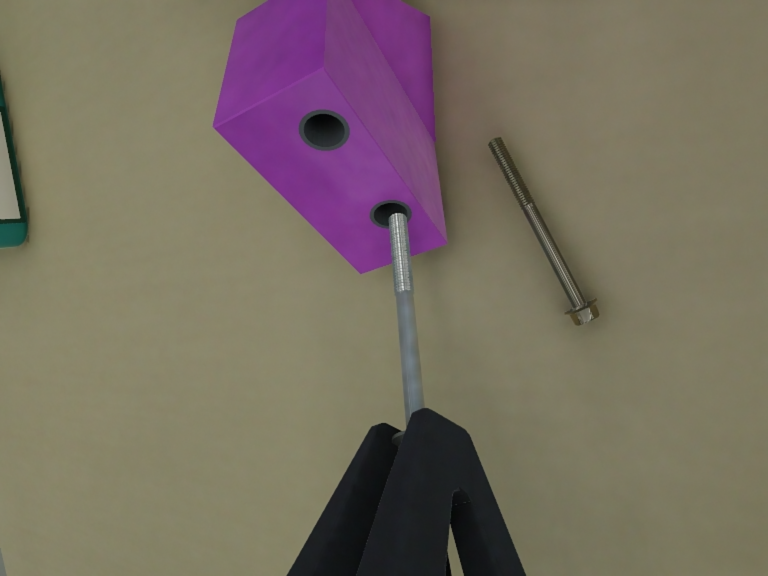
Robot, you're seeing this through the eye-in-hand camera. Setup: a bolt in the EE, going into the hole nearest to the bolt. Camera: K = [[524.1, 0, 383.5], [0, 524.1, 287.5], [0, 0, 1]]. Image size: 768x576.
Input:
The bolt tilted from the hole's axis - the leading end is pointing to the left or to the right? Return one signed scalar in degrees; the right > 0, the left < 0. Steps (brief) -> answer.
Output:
Leading end at (397, 217)
50 mm back along its center line: (413, 396)
If it were straight, that would be at (409, 396)
The difference has a component of 4.4 px to the right
At about 4.77 px/mm, that's 4.4 / 4.77 = 0.9 mm
Its tail end leans asin(0.9 / 50) = 1° that way, so its leading end points to the left
So: -1
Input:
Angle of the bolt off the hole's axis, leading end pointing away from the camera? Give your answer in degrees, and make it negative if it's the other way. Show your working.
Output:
If it were straight, the bolt would be seen about 48° from end-on
It's seen about 49° from end-on
Its tail end leans 49 - 48 = 1° further from the camera, so its leading end points nearer to the camera
So: -1
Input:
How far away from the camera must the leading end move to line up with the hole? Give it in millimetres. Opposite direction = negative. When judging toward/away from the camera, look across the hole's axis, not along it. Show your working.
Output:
Leading end at (397, 217), hole at (390, 214)
Gap along the axis ≈ 3.9 mm
Pushed straight in, it lands at (396, 206)
Its miss has a component of 7.9 px nearer to the camera
Scale that way ≈ 2.54 px/mm
Offset = 7.9 / 2.54 = 3.1 mm
So: 3.1
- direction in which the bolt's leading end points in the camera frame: [-0.05, -0.83, 0.55]
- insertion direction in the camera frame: [-0.04, -0.82, 0.56]
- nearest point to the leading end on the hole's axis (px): (391, 225)
